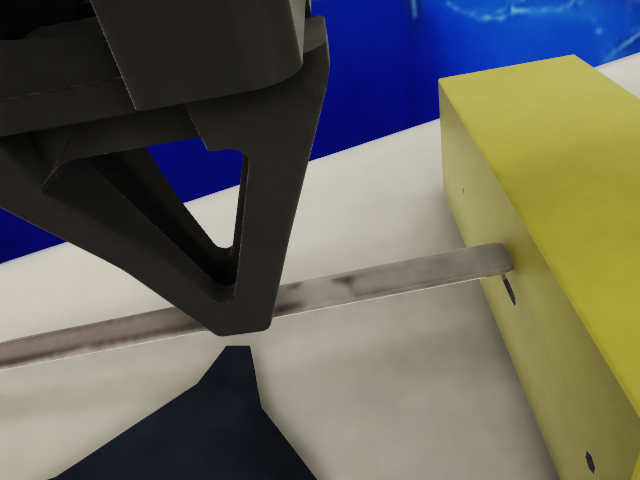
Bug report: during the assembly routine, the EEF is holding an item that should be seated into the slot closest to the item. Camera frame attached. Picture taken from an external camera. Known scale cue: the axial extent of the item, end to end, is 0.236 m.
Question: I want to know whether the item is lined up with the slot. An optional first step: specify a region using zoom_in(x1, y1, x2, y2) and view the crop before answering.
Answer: zoom_in(340, 160, 540, 360)
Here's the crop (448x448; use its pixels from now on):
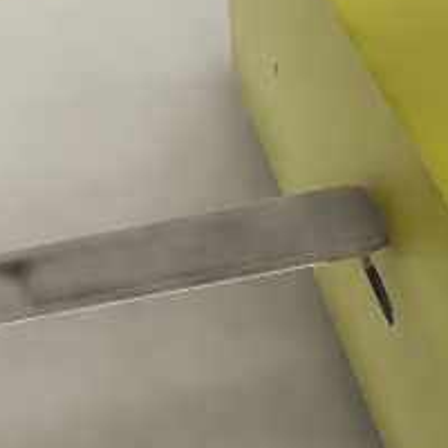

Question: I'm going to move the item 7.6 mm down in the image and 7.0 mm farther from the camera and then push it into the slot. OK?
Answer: No. Swing the item's rear end 3° up in the image and 3° closer to the camera, pivoting on its leading end. Then make that move, and push it straight in.
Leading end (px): (376, 214)
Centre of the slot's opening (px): (375, 282)
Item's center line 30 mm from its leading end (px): (109, 266)
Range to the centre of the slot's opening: 14.2 cm
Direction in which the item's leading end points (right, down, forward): [0.97, -0.20, -0.14]
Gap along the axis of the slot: 0.3 mm
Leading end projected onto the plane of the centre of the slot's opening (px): (379, 214)
